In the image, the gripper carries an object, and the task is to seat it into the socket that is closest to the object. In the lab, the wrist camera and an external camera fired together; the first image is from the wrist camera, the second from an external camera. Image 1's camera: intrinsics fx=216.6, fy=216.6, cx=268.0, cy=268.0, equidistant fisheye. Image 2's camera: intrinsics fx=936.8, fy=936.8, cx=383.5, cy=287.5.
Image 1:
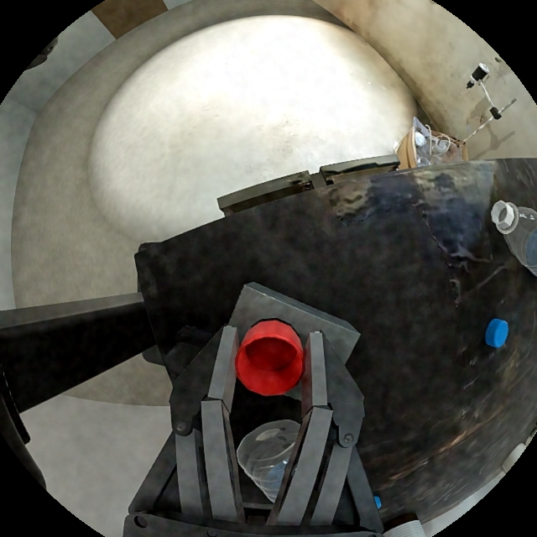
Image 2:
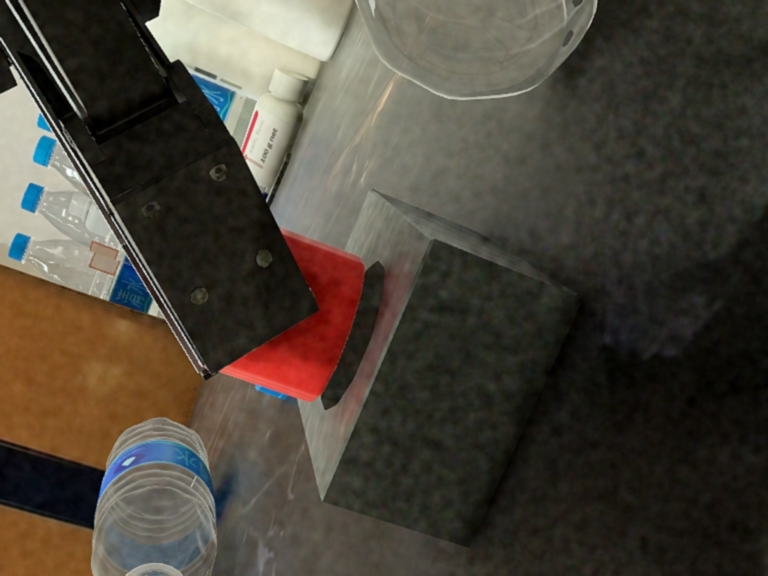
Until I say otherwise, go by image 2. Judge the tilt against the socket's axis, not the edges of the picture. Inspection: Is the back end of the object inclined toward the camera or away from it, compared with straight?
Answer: The back end is inclined 4.0° away from the camera.
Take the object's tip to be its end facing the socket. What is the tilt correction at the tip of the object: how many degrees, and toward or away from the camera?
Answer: 4.0° away from the camera
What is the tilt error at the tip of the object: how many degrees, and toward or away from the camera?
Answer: 4.0° toward the camera
